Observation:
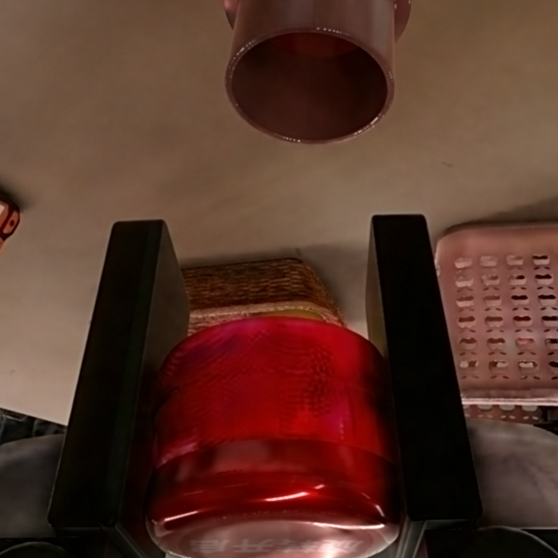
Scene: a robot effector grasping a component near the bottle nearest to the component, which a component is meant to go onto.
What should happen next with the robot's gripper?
Tilt the component's back end 6.0° left and 10.0° farther from the camera, pivoting on its leading end. Move the component 0.1 cm right and 1.2 cm closer to the camera. Then slide it straight on.
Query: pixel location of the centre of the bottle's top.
(308, 93)
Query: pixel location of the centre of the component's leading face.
(274, 376)
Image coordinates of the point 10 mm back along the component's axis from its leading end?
(275, 456)
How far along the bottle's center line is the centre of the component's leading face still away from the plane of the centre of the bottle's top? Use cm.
3.7 cm
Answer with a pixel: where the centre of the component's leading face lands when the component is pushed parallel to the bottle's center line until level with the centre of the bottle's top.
(297, 144)
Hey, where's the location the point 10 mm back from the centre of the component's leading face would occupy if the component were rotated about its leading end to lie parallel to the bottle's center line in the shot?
(265, 460)
